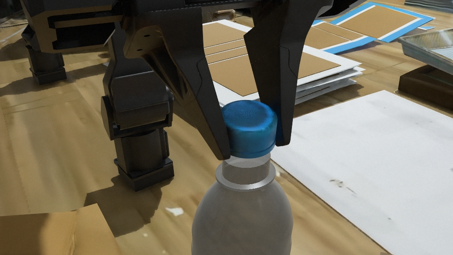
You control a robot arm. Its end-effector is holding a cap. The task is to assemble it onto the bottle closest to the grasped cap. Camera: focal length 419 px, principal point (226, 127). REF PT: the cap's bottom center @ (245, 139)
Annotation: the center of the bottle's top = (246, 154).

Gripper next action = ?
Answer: Swing the cap's back end 4° to the left and 8° away from the viewer, pivoting on its bottom. Move the cap 2.4 mm toward the viewer. Then push it straight on.
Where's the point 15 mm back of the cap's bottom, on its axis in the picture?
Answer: (247, 116)
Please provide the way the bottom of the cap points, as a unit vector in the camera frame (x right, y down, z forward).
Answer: [-0.03, 0.81, 0.59]
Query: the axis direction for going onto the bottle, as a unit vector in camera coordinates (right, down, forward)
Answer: [0.03, 0.88, 0.47]
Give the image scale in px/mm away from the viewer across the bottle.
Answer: 1.0
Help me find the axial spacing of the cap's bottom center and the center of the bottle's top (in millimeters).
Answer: 8.0 mm
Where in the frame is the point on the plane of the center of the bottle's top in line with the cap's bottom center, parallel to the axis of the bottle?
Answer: (245, 152)
